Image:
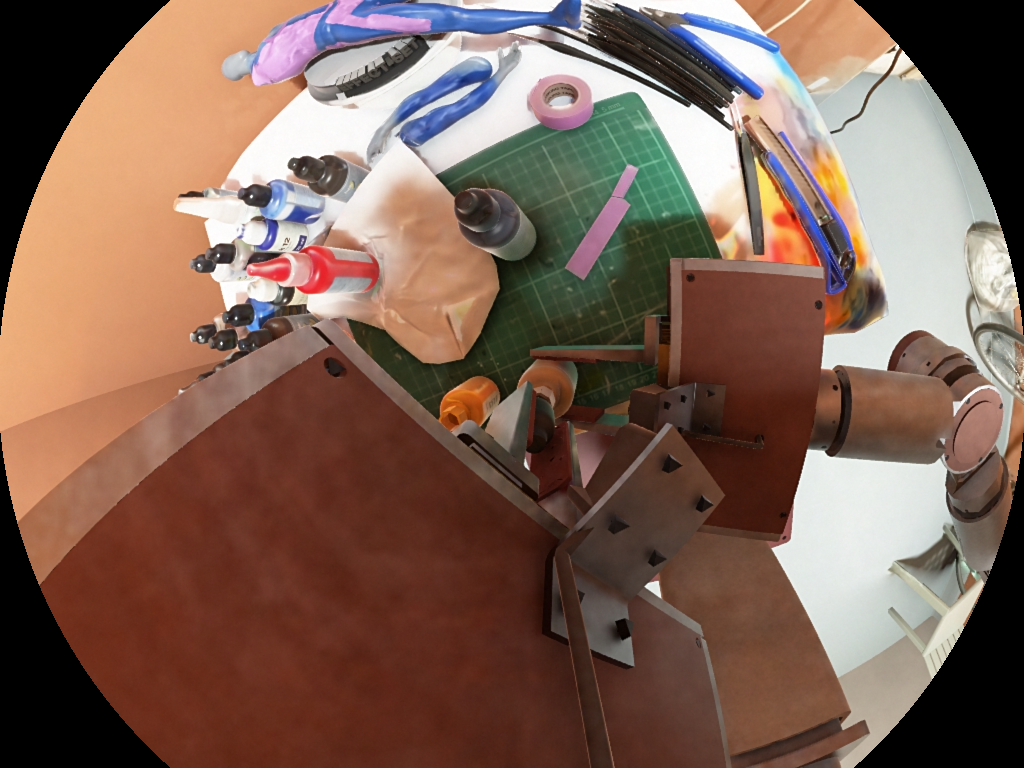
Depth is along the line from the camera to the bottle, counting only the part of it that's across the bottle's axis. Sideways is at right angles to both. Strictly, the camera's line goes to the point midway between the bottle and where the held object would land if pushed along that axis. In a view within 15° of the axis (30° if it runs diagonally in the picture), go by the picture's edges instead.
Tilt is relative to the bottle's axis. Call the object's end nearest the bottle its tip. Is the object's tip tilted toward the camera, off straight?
Yes.
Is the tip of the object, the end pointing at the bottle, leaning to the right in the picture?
No
